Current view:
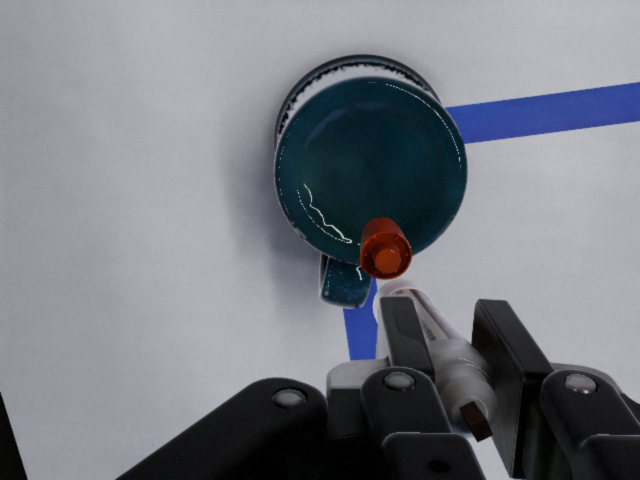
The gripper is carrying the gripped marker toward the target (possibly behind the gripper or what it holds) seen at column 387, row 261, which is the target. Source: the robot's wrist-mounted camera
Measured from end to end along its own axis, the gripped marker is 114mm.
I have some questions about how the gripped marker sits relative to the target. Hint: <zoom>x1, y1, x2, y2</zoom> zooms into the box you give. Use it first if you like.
<zoom>320, 220, 450, 350</zoom>
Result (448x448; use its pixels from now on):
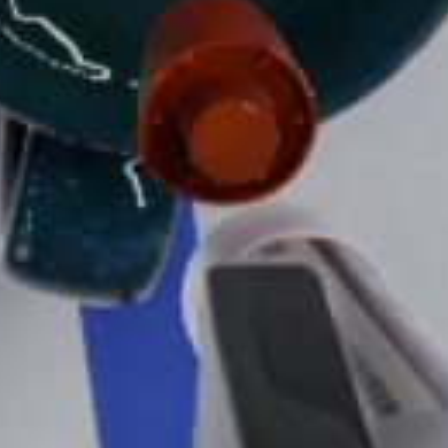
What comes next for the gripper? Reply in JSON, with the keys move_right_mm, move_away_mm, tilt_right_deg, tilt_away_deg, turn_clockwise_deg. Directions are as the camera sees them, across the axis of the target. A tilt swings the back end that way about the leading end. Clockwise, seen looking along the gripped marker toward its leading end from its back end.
{"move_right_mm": -0.4, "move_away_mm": -6.4, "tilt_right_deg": -4, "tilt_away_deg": 12, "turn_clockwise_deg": 0}
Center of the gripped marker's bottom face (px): (277, 297)
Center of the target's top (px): (233, 142)
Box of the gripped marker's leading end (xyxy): [181, 202, 373, 391]
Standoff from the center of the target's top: 2.5 cm
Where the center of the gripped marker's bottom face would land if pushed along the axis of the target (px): (251, 198)
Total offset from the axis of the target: 0.6 cm
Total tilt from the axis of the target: 13°
